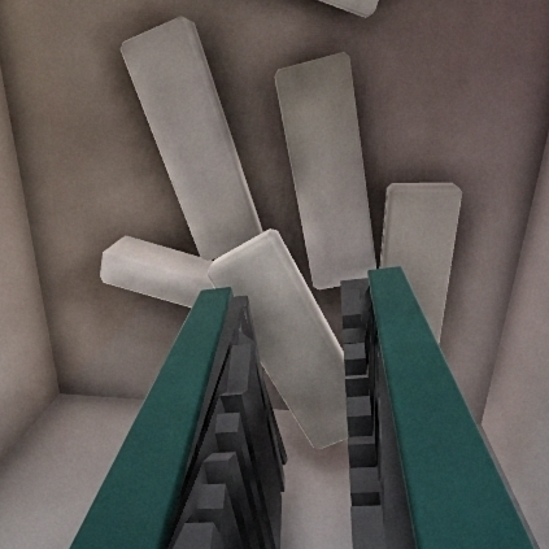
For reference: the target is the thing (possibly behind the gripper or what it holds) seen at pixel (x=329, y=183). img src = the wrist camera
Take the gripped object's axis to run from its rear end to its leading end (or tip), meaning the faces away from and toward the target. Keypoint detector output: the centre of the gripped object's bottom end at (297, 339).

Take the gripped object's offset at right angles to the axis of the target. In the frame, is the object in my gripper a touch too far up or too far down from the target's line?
down
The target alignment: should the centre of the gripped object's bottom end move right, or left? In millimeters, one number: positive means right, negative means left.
+4
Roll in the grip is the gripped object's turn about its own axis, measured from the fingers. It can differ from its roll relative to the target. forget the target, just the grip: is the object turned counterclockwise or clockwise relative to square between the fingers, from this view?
counterclockwise
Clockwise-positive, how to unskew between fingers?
+21°
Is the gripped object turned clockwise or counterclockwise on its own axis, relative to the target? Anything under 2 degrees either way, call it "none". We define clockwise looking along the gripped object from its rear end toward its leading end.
counterclockwise
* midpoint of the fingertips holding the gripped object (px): (309, 365)
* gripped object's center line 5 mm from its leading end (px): (295, 353)
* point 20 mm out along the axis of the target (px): (331, 210)
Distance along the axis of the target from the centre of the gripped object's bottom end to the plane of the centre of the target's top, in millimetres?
Hard to tell from nearly end-on: probably 9 to 20 mm. A side view would help.
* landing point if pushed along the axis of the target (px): (300, 310)
